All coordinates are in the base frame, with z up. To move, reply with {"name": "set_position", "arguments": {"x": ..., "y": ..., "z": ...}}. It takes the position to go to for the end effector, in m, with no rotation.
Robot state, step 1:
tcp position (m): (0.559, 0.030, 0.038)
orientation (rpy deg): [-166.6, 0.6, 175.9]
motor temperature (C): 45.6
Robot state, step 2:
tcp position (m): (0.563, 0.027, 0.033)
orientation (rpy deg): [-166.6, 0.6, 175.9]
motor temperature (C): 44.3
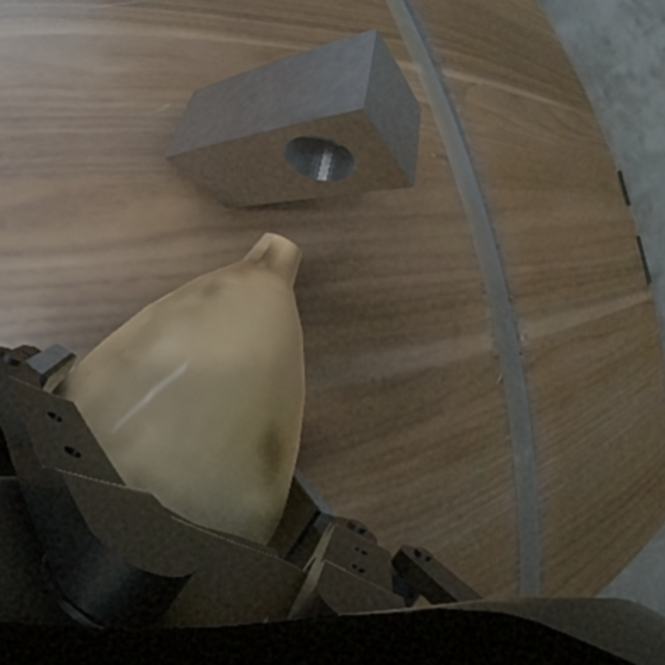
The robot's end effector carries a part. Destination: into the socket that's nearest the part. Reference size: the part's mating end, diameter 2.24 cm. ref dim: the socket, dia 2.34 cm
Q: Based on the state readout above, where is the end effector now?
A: (0.563, 0.027, 0.033)
